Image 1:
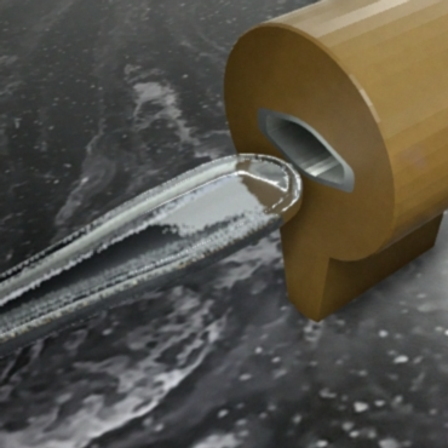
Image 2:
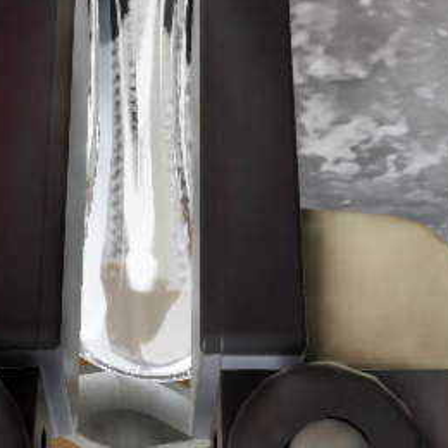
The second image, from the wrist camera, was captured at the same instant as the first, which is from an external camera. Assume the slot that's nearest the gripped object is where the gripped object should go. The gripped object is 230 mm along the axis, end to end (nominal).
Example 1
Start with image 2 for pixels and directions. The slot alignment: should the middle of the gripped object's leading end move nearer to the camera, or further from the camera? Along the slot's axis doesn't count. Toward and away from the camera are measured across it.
nearer

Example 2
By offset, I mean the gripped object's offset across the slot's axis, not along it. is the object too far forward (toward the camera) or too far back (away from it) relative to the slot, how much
too far back, 4.4 mm
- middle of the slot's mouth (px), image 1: (304, 149)
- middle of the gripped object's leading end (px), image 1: (291, 170)
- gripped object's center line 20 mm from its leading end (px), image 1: (202, 214)
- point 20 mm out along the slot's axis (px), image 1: (216, 192)
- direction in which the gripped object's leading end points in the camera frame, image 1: [0.67, -0.44, 0.60]
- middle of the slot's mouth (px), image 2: (121, 409)
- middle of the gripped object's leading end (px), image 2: (141, 367)
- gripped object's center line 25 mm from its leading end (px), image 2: (139, 286)
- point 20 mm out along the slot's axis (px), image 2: (112, 350)
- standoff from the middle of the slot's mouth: 1.4 mm
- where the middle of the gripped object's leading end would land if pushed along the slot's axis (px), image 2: (141, 371)
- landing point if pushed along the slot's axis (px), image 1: (297, 167)
